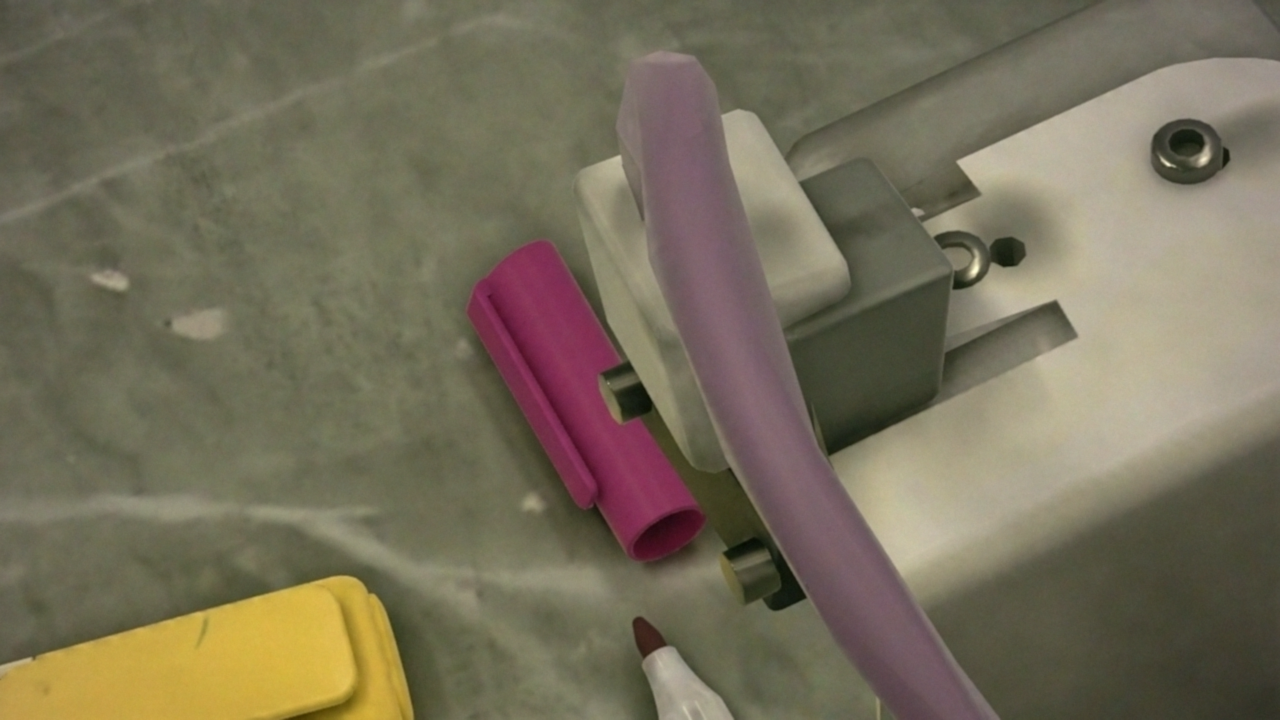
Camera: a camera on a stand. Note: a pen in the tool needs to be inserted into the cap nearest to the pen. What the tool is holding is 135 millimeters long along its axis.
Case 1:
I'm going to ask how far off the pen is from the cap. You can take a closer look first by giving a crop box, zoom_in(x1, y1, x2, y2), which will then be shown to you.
zoom_in(440, 410, 750, 720)
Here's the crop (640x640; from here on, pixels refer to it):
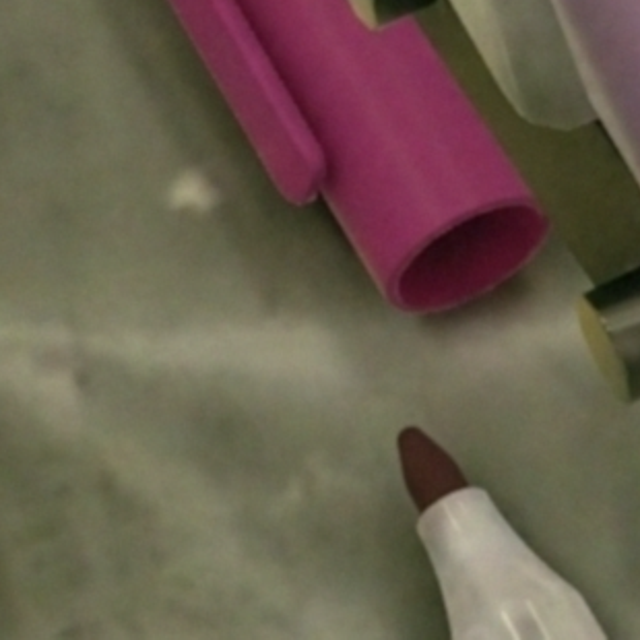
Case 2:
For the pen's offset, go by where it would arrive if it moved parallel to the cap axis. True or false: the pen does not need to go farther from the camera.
False
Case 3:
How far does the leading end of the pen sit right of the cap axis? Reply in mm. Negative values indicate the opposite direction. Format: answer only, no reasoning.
-8
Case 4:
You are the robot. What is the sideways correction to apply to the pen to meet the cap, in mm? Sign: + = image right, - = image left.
+8 mm
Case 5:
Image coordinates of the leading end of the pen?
[405, 429]
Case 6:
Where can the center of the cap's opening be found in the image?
[470, 256]
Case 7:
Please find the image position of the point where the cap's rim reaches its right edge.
[542, 214]
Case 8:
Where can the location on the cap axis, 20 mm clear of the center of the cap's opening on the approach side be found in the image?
[635, 537]
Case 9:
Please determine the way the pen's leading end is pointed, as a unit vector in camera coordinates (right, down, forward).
[-0.46, -0.77, 0.44]
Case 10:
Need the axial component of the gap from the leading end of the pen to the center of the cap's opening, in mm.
8
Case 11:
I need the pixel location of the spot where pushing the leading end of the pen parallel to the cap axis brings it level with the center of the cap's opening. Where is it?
[339, 315]
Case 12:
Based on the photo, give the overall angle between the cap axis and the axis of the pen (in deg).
1
